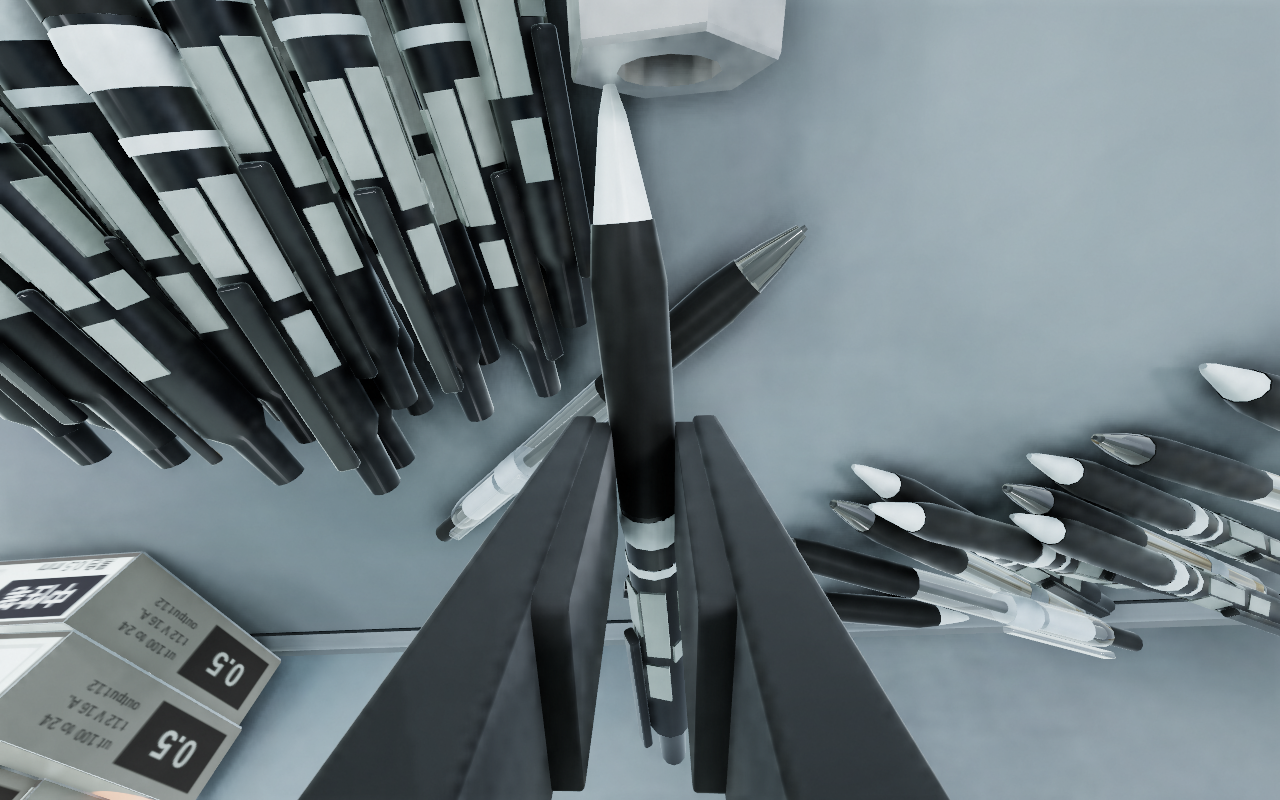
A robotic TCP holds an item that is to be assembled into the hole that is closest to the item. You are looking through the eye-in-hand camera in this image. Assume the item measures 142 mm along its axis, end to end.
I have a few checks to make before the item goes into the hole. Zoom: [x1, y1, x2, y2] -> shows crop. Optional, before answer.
[360, 0, 790, 430]
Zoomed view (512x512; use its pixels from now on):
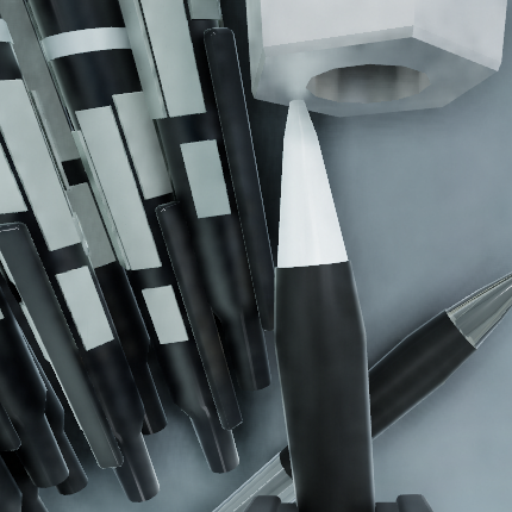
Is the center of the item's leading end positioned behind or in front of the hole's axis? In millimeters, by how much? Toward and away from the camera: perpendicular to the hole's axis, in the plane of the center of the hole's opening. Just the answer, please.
Behind, 2.2 mm
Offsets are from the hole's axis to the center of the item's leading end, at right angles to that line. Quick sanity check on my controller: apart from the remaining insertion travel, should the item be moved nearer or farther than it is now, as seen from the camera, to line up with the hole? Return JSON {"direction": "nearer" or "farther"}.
{"direction": "nearer"}
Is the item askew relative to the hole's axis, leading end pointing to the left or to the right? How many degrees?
Left, 4°
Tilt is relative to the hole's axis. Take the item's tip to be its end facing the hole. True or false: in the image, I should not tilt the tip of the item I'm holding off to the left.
True
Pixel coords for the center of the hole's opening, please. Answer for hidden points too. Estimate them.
(367, 85)
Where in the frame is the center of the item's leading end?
(296, 101)
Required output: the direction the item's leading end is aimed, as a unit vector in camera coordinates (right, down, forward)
[-0.09, -0.90, -0.42]
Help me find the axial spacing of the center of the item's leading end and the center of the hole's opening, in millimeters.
0.6 mm
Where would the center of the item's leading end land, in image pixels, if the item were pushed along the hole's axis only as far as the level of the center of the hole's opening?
(296, 94)
